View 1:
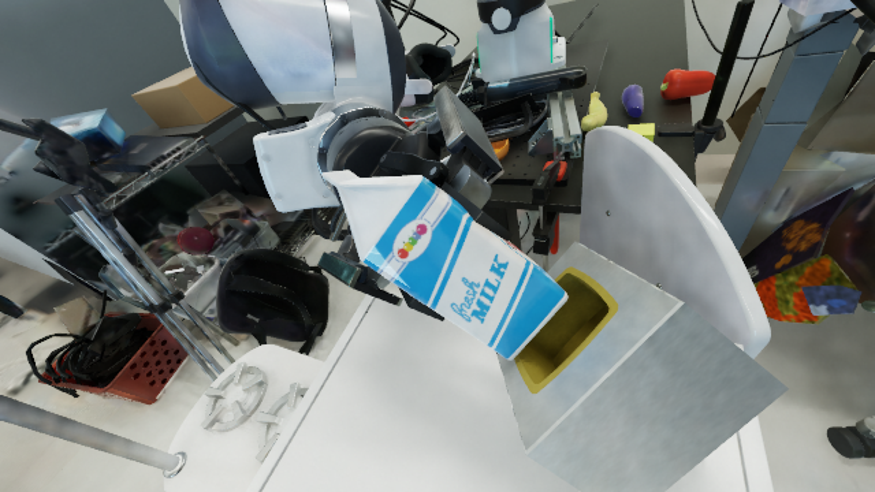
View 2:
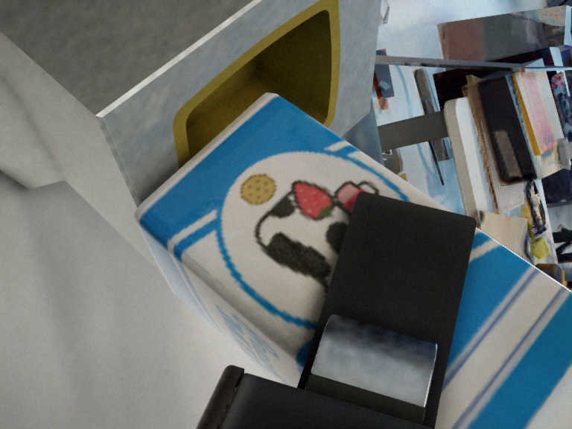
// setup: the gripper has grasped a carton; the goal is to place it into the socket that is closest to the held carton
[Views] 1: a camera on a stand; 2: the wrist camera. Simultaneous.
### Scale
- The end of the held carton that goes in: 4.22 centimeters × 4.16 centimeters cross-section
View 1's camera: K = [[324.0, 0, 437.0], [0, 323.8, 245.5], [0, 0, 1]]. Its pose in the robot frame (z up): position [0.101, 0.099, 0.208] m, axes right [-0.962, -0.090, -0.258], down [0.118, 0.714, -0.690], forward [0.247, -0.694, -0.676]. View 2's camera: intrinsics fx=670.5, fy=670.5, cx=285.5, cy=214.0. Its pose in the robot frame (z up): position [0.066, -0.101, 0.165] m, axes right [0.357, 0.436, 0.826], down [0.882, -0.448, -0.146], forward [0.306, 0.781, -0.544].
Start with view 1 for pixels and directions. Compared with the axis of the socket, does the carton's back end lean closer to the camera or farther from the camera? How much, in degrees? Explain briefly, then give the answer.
If it were straight, the carton would be seen about 63° from end-on
It's seen about 60° from end-on
Its back end leans 63 - 60 = 3° closer to the camera, so its leading end points farther from the camera
Answer: closer, 3°
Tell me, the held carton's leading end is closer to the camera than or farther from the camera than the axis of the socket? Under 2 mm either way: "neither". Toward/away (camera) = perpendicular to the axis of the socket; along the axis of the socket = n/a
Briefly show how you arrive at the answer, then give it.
View 1: leading end at x=526, y=310, socket at x=553, y=322
View 2: leading end at x=215, y=194, socket at x=266, y=119
Let g be the gap along the axis, d the offset away from view 1's camera, and s the offset downward in view 1
s ≈ 2.8 mm
In view 1 it looks 12.4 mm out along the axis: 0.85 g + 0.52 d - 0.01 s = 12.4
In view 2 it looks 19.9 mm across the axis (down is positive): 0.96 d + 0.28 s = 19.9
Solving: g = 2.4 mm, d = 19.9 mm
Answer: farther
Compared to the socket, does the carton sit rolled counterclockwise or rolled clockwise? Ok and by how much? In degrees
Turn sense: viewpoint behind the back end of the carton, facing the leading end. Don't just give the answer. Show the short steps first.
Across its leading end, its midline runs from x=500, y=339 to x=553, y=280
Matched to the socket, that would run from x=500, y=339 to x=554, y=280
So it's rolled about 2° counterclockwise
Answer: counterclockwise, 2°
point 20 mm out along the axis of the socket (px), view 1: x=516, y=295
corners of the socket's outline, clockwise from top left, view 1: x=568, y=268, x=616, y=307, x=533, y=392, x=509, y=333
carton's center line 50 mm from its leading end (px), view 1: x=443, y=250
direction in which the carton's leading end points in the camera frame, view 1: [0.79, 0.58, 0.19]
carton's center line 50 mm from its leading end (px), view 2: x=396, y=335
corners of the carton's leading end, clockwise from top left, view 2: x=126, y=211, x=267, y=83, x=280, y=181, x=169, y=290
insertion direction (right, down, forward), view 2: [-0.71, -0.59, 0.38]
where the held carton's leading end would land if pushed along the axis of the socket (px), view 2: x=208, y=187
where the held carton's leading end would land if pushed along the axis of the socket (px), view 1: x=530, y=313
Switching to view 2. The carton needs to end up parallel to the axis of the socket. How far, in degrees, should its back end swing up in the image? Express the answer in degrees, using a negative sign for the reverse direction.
-3
